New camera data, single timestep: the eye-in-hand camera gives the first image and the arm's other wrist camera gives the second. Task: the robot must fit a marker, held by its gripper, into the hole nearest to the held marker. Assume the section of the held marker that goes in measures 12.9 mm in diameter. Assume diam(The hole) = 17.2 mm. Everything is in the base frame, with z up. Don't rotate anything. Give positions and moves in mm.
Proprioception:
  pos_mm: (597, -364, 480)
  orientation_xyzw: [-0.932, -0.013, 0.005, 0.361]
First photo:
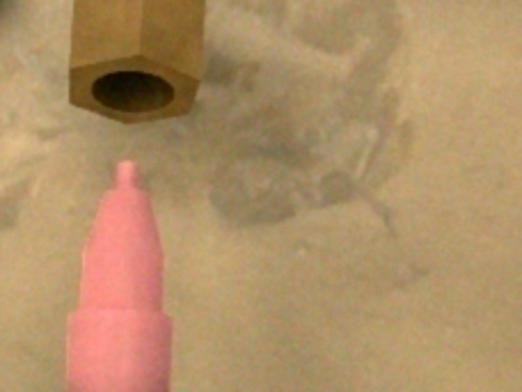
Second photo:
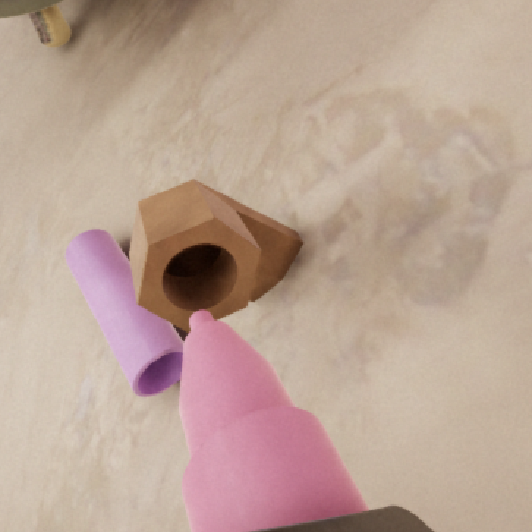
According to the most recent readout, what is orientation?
[-0.932, -0.013, 0.005, 0.361]
